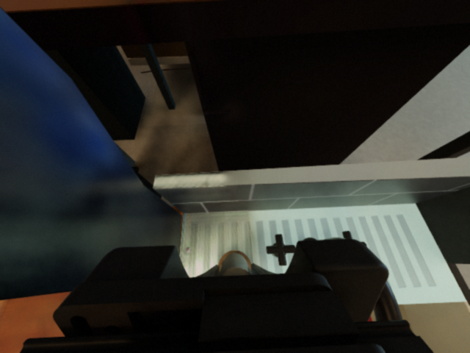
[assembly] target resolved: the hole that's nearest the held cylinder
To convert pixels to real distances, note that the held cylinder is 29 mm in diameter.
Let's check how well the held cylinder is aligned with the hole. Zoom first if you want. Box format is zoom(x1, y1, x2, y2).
zoom(200, 210, 300, 310)
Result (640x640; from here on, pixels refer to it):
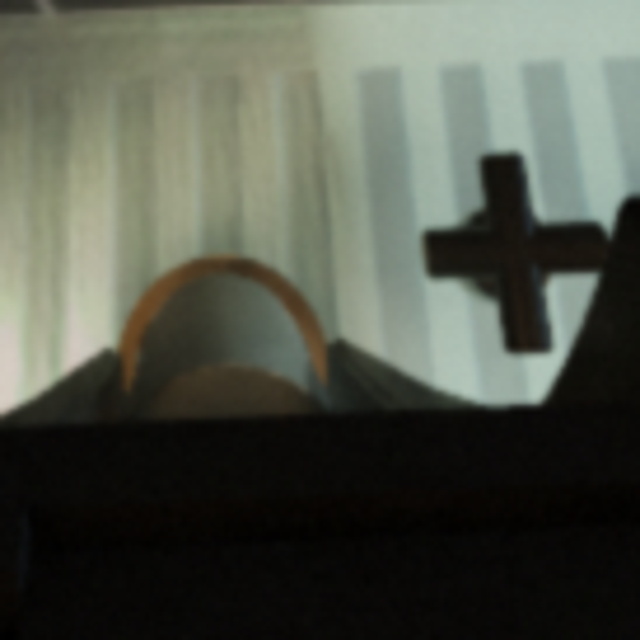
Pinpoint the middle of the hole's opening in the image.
(222, 375)
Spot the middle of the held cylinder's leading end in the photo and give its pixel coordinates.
(222, 361)
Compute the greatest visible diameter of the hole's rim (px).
202 px
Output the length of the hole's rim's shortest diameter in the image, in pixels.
175 px
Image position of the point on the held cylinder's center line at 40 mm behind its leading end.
(225, 412)
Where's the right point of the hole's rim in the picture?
(311, 375)
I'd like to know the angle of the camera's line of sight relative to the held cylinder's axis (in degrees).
10°
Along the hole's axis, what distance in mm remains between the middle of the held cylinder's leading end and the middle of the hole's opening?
Hard to tell when looking along the axis: roughly 0 to 18 mm. A side view would settle it.
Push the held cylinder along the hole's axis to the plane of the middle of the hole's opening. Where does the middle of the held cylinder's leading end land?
(222, 359)
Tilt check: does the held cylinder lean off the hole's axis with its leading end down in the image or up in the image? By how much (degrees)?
Up, 7°
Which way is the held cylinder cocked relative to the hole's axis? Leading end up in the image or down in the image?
Up
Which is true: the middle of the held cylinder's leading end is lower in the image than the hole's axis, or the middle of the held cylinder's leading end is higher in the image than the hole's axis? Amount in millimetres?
Higher, 2.5 mm
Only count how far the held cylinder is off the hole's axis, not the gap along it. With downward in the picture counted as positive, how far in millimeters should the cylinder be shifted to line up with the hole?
+2.5 mm
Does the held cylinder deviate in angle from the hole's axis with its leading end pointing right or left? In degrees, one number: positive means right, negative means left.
-1
